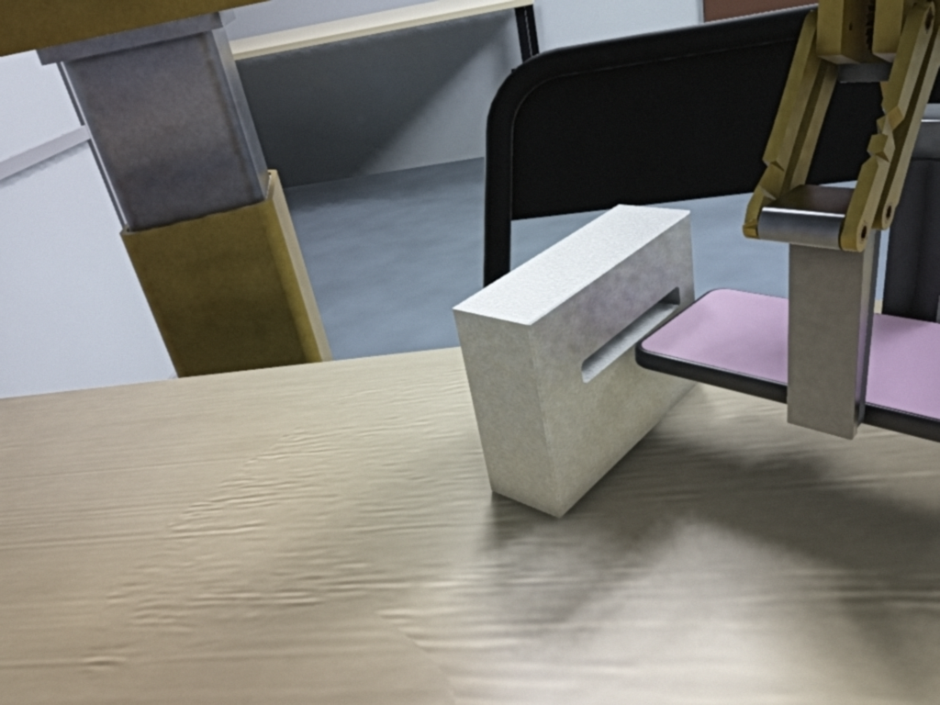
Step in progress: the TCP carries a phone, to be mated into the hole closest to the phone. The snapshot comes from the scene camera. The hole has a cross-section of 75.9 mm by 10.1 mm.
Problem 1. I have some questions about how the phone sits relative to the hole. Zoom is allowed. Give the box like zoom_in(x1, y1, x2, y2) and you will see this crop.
zoom_in(430, 40, 930, 540)
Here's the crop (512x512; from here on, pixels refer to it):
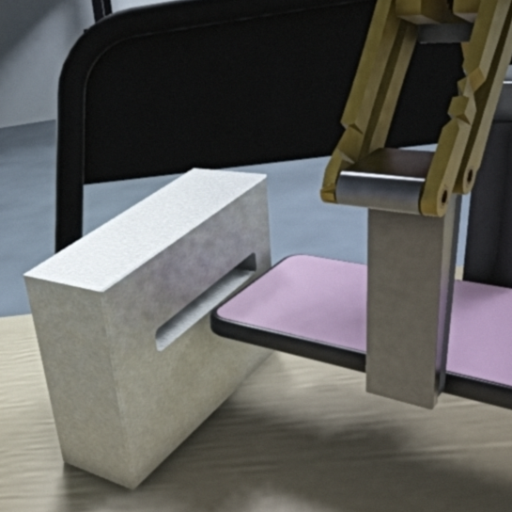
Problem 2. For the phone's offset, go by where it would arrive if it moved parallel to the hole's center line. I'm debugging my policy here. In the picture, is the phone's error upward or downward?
Upward
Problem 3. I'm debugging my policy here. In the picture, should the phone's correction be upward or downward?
Downward
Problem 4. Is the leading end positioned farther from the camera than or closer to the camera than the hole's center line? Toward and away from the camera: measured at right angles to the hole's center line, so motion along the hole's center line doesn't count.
Farther
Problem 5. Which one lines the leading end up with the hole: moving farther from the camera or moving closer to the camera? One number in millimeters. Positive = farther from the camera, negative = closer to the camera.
-24.7
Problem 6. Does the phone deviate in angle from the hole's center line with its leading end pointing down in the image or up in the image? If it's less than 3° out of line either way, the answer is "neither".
neither
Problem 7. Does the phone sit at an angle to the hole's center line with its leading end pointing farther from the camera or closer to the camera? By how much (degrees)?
0°
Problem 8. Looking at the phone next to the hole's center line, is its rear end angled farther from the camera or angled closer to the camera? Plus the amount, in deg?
0°
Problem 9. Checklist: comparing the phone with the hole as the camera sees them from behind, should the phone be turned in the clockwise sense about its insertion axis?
No
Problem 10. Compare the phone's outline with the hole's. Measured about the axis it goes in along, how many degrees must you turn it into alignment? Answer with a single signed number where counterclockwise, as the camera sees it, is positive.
+3 degrees
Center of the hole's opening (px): (209, 298)
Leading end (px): (248, 289)
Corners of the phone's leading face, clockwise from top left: (206, 312), (286, 254), (286, 269), (207, 329)
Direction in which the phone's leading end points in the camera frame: [-0.73, -0.21, 0.66]
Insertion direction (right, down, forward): [-0.73, -0.19, 0.66]
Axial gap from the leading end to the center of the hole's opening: 3.5 mm
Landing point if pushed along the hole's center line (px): (241, 288)
